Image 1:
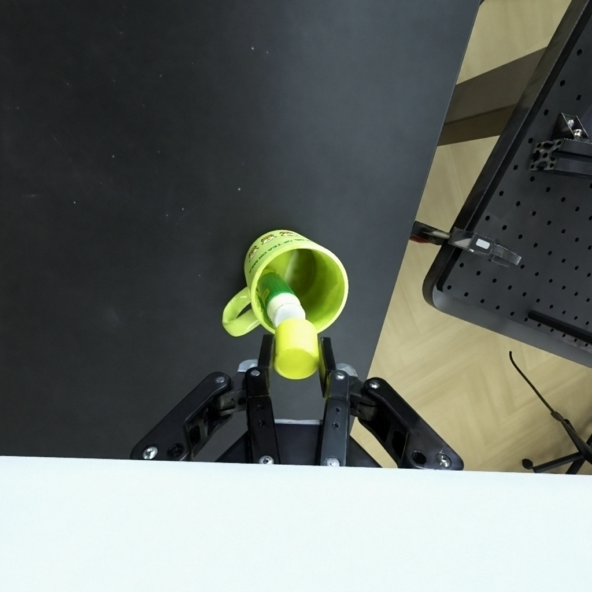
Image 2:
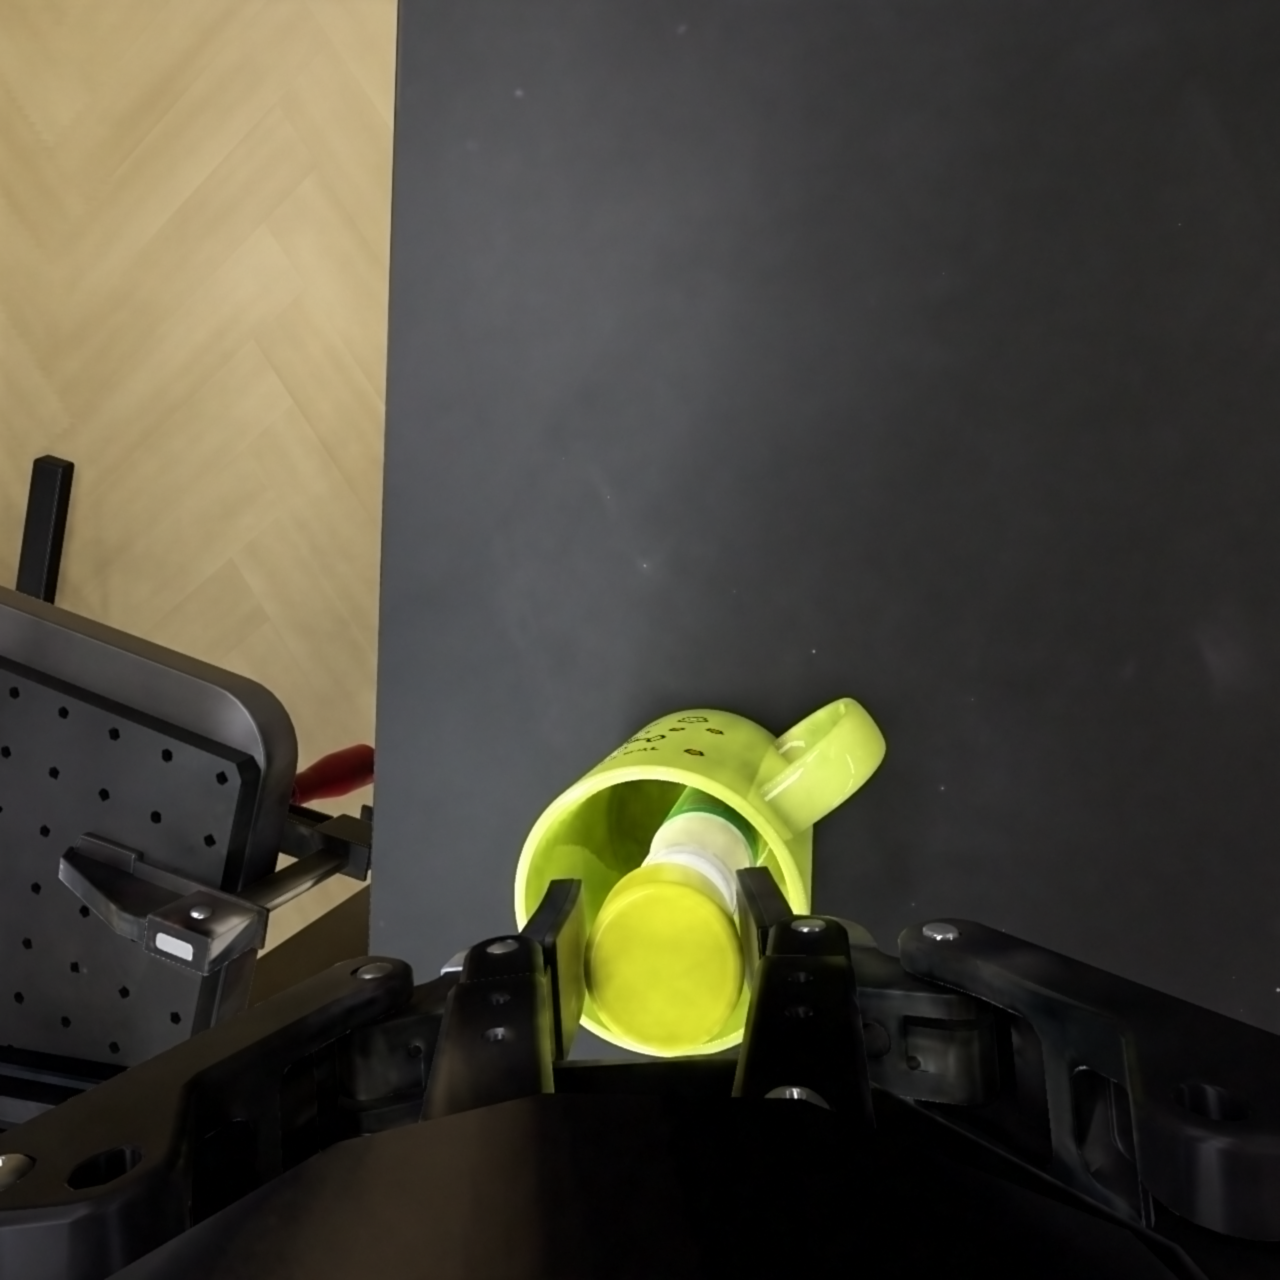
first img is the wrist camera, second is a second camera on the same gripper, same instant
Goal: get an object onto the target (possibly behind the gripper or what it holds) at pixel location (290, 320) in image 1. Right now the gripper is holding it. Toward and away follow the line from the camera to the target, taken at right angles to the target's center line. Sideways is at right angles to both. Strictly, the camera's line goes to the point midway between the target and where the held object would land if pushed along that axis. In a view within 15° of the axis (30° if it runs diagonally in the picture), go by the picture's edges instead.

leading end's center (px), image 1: x=295, y=334
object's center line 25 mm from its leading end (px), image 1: x=296, y=359
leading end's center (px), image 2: x=666, y=933
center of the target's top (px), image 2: x=683, y=902
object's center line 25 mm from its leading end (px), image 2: x=664, y=961
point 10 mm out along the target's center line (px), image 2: x=675, y=920
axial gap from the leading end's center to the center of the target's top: 20 mm
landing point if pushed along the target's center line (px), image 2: x=683, y=895
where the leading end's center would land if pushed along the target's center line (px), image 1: x=290, y=323
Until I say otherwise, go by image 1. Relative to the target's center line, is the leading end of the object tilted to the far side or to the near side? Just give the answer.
near side
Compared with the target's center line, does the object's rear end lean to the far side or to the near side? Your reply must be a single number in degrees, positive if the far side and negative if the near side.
7
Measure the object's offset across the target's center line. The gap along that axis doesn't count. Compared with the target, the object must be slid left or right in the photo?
Right
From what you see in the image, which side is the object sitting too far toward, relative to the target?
The left
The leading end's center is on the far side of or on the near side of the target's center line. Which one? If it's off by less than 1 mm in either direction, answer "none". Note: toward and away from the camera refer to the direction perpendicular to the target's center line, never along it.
far side
